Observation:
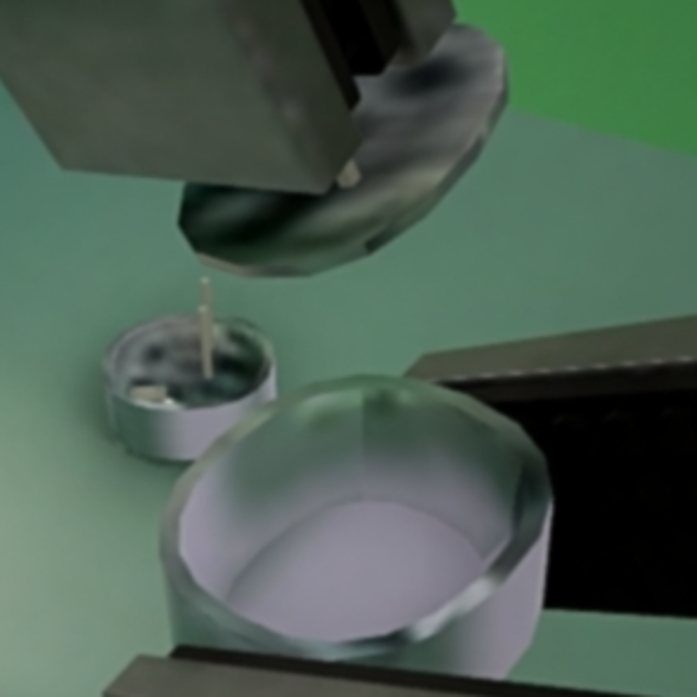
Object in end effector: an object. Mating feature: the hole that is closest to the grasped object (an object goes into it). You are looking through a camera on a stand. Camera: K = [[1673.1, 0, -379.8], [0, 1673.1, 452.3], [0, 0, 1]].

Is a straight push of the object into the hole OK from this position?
No. Tilt the object's top 18.6 degrees right, pivoting on its bottom. Move the object 16.3 mm to the near side. Then push it straight in.
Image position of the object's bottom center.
[340, 152]
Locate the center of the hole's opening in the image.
[349, 509]
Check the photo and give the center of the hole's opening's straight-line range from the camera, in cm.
13.0 cm
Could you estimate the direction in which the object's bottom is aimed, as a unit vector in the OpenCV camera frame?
[0.58, 0.63, 0.52]
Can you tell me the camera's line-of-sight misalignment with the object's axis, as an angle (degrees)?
53.7
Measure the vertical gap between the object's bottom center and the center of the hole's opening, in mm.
19.1
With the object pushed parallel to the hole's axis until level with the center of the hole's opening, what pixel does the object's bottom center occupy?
[343, 350]
